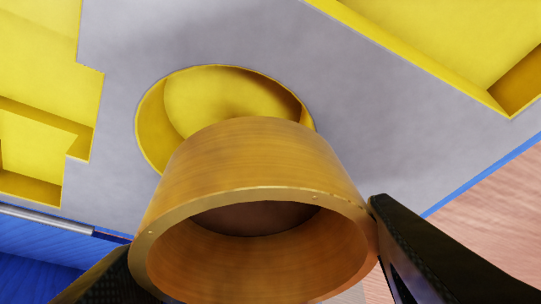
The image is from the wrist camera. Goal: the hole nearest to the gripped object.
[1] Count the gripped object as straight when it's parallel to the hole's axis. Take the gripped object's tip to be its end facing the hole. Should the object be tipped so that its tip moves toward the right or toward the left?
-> Its tip should move toward the right.

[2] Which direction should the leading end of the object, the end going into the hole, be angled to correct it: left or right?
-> right

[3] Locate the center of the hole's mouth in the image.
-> (227, 147)

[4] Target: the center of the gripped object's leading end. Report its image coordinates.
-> (254, 183)

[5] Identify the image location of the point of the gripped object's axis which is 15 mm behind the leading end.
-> (257, 227)

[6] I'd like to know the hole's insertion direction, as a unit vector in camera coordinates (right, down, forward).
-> [0.02, -0.68, 0.73]

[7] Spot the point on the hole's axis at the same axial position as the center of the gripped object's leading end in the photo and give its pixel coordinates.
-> (220, 183)

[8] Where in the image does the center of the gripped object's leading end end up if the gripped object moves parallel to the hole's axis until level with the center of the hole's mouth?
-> (256, 147)
